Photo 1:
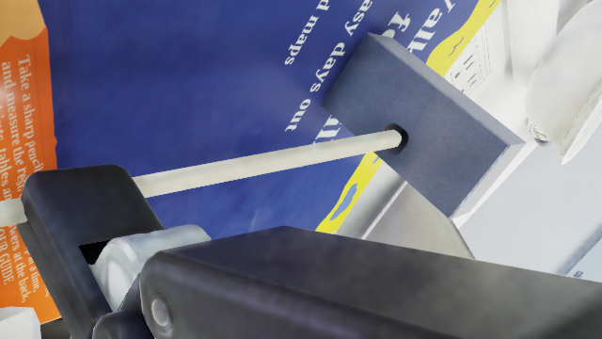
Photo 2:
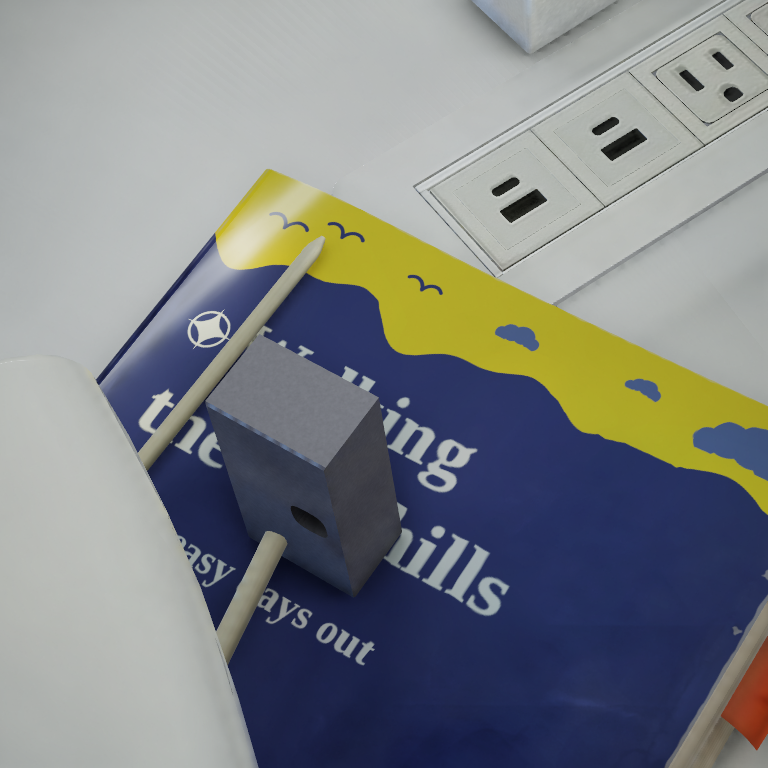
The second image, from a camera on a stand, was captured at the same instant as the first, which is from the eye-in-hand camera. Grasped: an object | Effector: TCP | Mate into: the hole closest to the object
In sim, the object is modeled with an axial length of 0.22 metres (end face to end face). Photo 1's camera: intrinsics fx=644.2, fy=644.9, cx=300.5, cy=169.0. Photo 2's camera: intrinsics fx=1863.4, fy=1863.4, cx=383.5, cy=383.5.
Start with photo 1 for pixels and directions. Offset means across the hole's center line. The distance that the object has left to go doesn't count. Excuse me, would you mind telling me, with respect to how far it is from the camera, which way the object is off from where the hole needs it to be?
Too near the camera
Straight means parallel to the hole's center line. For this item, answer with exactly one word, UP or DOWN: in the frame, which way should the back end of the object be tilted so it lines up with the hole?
UP
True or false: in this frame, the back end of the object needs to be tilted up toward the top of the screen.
True
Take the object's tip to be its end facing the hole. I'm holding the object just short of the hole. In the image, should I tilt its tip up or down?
Down
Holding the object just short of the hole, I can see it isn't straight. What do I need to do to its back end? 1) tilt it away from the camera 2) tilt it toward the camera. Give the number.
2
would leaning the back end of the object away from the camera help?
no
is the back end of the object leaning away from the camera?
yes
